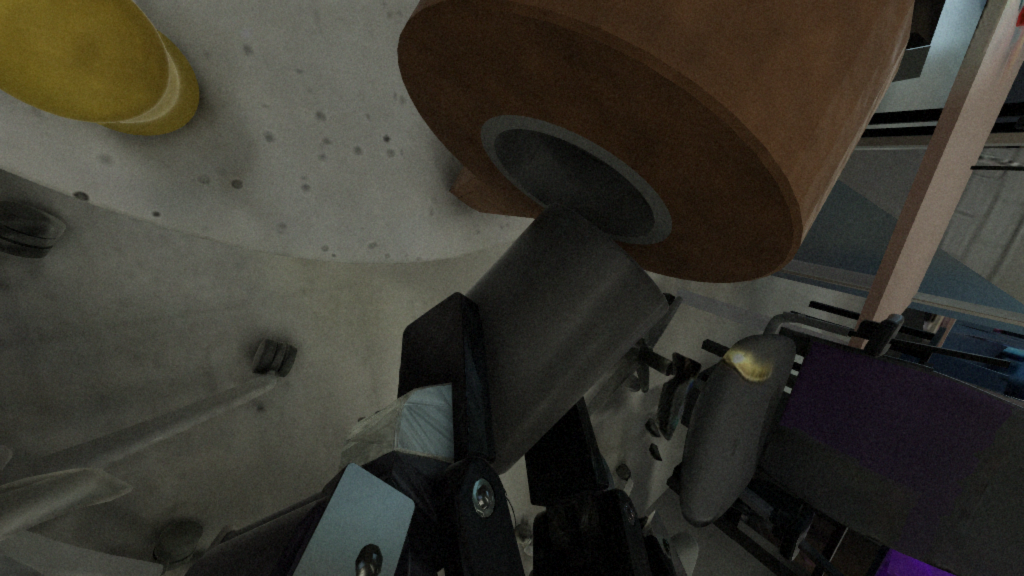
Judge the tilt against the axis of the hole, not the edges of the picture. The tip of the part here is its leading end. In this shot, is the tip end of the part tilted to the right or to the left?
It's tilted to the right.
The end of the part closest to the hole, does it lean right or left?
It leans right.
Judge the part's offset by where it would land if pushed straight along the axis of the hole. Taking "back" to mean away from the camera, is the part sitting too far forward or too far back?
too far back
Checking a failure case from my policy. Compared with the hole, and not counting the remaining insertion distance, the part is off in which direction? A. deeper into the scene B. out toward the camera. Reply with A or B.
A
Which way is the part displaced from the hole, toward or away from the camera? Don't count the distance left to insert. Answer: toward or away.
away
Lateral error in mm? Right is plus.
17 mm
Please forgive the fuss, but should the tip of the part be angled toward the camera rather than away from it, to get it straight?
No
